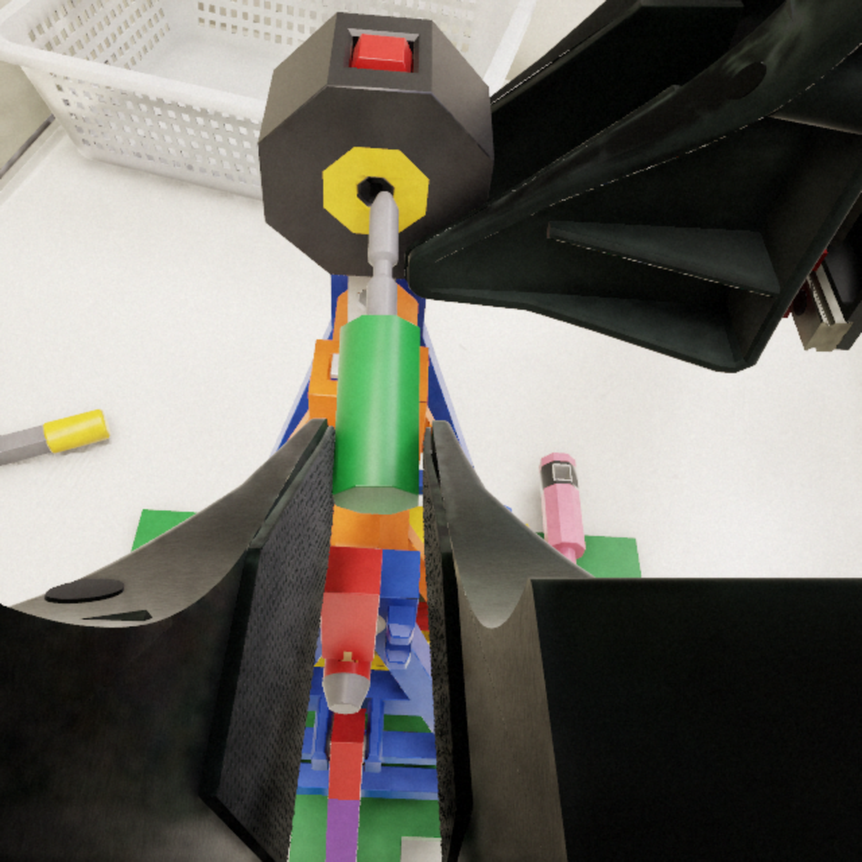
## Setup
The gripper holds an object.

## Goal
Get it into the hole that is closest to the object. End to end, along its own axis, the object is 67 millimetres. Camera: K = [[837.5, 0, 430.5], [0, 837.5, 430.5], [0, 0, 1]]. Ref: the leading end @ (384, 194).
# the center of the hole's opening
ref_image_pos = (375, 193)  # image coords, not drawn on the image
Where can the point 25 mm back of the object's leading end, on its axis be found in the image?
(381, 297)

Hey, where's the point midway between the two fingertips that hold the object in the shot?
(374, 408)

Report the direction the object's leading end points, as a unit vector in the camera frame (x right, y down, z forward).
[0.00, -0.92, 0.40]

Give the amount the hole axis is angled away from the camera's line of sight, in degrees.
37

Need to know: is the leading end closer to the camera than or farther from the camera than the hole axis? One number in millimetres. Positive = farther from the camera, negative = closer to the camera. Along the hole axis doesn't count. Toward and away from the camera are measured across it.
-2

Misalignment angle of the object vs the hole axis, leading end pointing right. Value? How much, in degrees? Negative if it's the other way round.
-1

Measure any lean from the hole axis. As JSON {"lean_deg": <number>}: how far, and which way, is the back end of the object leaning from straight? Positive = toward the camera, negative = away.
{"lean_deg": -13}

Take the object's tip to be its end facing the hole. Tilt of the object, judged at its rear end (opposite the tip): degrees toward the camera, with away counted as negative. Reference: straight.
-13°
